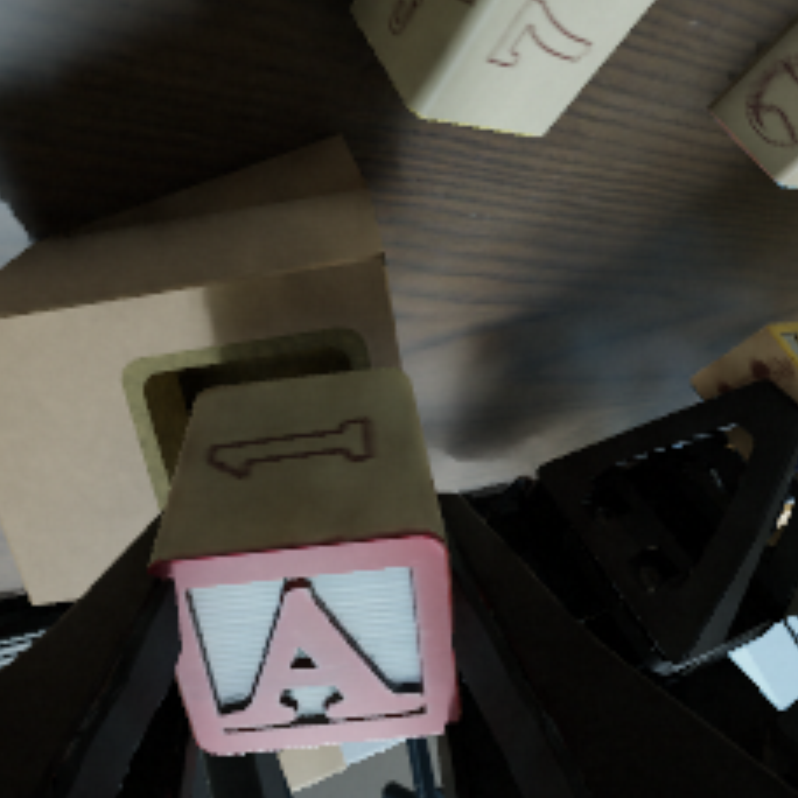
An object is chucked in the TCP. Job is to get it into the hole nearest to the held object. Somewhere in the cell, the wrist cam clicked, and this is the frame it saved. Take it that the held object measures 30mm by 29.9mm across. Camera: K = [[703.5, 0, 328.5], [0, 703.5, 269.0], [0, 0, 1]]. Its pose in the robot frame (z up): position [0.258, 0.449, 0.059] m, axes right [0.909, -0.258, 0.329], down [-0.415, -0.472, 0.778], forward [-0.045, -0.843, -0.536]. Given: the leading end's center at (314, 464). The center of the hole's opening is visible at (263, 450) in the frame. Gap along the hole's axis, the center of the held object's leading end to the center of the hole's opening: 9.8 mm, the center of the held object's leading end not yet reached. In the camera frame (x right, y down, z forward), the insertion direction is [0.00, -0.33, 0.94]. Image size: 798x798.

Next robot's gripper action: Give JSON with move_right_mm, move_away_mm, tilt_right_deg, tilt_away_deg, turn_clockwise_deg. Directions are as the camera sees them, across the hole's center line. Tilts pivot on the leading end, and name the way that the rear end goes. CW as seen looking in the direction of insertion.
{"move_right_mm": -7.8, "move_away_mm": 5.0, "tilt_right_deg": -1, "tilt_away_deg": -4, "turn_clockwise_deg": -2}
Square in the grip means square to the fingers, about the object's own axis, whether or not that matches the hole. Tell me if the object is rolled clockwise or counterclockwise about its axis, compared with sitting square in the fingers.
Counterclockwise
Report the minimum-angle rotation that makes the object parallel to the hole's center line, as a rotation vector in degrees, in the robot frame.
[-4, 1, -1]
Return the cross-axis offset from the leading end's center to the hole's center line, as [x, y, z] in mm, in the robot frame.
[-9.2, -0.9, -0.4]
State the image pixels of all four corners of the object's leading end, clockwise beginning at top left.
(190, 388), (409, 363), (425, 533), (229, 553)
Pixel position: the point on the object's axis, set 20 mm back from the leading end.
(313, 576)
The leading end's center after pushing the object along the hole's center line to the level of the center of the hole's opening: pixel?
(315, 427)
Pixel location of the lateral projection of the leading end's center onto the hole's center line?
(257, 489)
